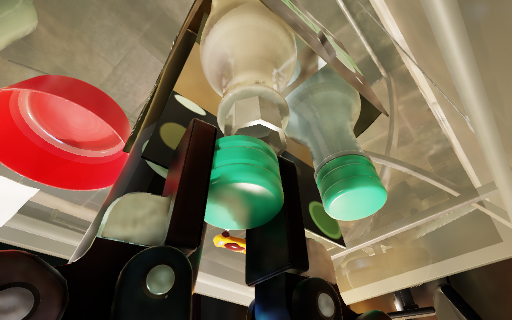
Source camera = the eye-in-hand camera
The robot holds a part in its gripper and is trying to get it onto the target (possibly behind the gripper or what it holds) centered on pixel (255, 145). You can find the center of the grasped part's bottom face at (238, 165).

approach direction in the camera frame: [-0.05, -0.70, 0.71]

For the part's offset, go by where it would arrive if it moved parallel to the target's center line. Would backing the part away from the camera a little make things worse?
Yes
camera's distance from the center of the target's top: 8.2 cm

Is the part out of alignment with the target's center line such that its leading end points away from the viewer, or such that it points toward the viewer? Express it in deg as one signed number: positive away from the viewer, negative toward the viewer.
1
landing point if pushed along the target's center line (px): (238, 157)
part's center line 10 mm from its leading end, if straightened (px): (238, 189)
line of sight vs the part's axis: 45 degrees
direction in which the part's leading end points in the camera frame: [-0.06, -0.70, 0.72]

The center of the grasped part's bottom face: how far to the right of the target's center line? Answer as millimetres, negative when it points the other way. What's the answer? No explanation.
-5.9

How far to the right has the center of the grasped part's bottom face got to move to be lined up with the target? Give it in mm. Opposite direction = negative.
5.9
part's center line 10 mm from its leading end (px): (238, 189)
